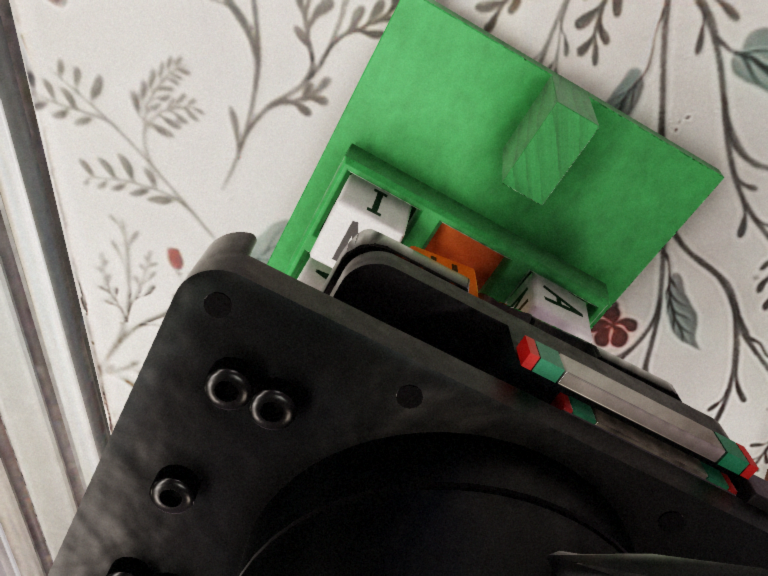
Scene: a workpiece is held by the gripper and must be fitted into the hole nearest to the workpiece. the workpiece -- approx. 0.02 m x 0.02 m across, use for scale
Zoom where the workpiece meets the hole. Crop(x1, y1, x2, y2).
crop(250, 140, 540, 430)
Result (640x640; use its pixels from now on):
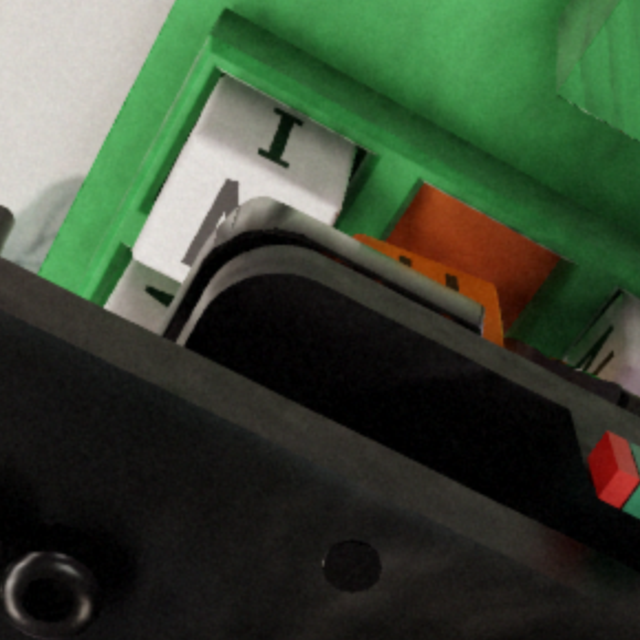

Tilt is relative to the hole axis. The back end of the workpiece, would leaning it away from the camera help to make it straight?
Yes

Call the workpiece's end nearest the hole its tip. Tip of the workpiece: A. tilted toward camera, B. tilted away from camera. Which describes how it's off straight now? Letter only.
B

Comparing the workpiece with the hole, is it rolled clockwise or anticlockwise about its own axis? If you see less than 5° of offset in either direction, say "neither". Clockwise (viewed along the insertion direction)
anticlockwise

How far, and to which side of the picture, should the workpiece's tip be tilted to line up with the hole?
5° to the right

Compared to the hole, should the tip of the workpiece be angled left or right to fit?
Right.

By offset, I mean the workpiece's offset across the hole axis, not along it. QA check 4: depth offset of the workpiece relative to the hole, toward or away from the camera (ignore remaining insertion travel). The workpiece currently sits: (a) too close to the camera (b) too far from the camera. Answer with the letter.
b

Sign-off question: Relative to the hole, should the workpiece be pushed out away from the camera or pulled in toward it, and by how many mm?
In toward the camera, 1.3 mm

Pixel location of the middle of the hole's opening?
(452, 290)

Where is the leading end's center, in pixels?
(396, 321)

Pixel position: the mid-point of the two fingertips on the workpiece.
(398, 352)

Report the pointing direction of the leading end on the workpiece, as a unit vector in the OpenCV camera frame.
[0.05, -0.44, 0.90]

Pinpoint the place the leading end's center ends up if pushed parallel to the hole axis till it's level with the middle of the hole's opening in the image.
(401, 291)
